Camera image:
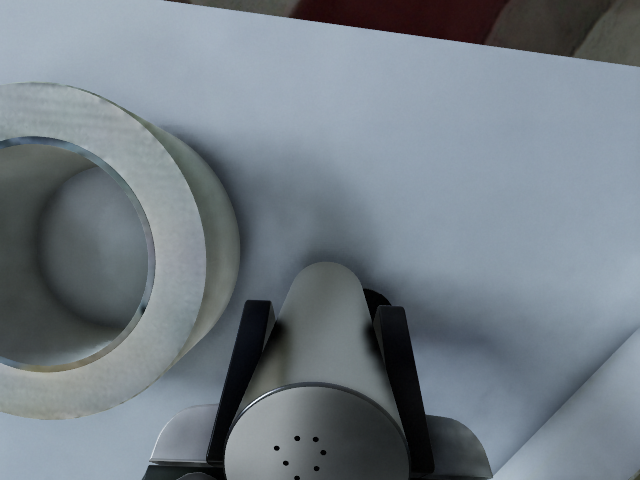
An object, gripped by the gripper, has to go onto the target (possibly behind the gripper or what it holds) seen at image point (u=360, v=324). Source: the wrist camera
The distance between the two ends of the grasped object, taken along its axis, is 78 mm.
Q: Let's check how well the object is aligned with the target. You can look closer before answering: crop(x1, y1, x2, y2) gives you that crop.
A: crop(140, 110, 500, 470)
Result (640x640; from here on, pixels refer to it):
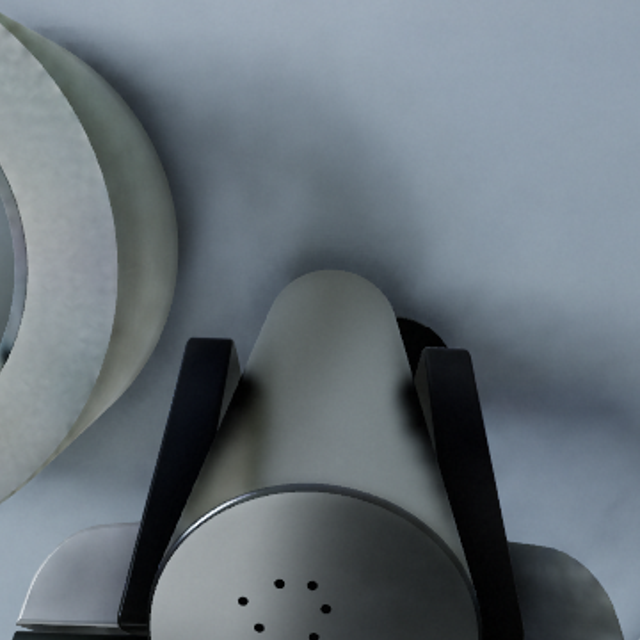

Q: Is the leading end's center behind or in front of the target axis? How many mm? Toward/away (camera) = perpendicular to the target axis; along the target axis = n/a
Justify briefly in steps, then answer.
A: Leading end at (331, 333), target at (392, 381)
Gap along the axis ≈ 6.4 mm
Pushed straight on, it lands at (331, 326)
Its miss has a component of 61.7 px toward the viewer
Scale that way ≈ 3.9 px/mm
Offset = 61.7 / 3.9 = 15.8 mm
Answer: 15.8 mm in front

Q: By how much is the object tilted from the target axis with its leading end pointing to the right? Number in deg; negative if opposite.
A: +1

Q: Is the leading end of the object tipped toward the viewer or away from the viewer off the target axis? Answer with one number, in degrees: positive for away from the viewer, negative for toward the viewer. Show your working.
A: If it were straight, the object would be seen about 15° from end-on
It's seen about 21° from end-on
Its rear end leans 21 - 15 = 6° away from the viewer, so its leading end points toward the viewer
Answer: -6
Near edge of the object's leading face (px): (321, 270)
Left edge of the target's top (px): (327, 389)
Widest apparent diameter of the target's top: 131 px
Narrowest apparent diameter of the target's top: 126 px
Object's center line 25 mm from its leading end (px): (328, 381)
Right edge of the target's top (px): (457, 373)
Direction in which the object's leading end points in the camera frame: [0.04, -0.17, 0.98]
